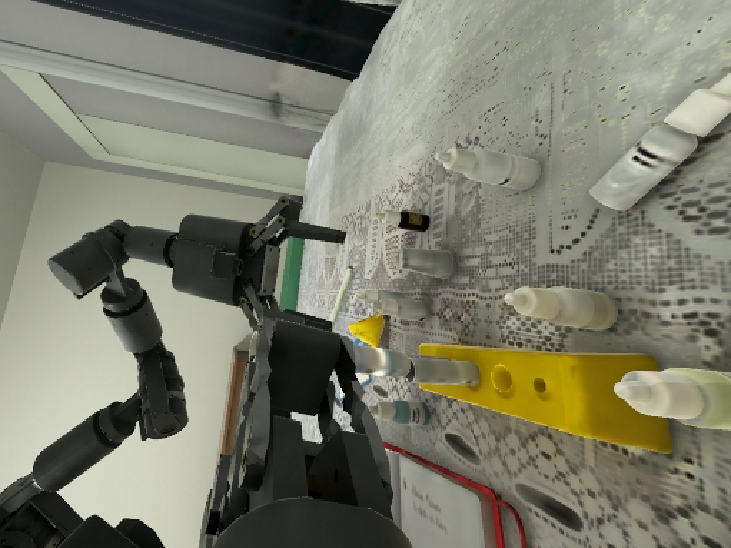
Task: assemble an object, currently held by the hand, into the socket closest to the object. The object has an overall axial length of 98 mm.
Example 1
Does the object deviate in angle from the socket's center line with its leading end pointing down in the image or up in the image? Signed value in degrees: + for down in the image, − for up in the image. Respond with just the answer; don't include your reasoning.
1

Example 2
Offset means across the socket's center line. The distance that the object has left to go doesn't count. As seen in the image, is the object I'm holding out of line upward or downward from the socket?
upward

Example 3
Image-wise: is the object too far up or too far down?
Too far up

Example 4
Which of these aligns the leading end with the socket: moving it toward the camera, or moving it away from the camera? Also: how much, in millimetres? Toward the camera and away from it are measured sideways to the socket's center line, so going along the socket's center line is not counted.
toward, 3.0 mm

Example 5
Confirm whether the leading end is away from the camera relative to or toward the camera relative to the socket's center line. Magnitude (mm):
away, 3.0 mm

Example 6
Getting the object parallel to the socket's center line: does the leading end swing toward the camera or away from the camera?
toward
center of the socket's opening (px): (501, 378)
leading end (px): (405, 364)
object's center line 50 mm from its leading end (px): (333, 356)
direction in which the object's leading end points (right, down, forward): [0.93, 0.21, 0.31]
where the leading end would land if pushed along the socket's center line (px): (496, 373)
